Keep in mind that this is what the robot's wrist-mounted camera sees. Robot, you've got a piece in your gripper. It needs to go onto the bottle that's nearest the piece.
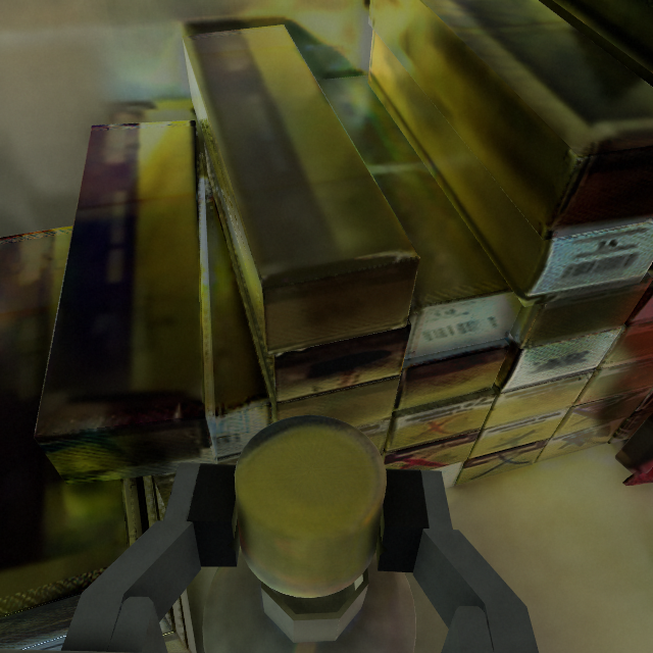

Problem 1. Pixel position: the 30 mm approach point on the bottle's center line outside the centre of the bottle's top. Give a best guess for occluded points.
(318, 513)
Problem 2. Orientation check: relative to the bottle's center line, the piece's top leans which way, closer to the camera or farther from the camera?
farther
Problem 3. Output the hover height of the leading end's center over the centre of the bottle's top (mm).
7.2
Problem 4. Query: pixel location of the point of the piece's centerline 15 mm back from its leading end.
(309, 495)
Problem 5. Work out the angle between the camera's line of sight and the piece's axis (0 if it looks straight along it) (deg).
32
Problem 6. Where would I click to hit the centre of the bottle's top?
(314, 562)
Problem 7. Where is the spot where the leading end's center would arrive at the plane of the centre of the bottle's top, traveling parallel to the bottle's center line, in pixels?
(308, 543)
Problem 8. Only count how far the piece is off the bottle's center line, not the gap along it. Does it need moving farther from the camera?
No.
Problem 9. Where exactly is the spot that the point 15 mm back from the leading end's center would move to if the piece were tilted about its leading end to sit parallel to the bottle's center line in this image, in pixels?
(309, 506)
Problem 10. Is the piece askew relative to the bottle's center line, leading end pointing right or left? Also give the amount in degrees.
1 degree right
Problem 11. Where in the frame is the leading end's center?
(308, 532)
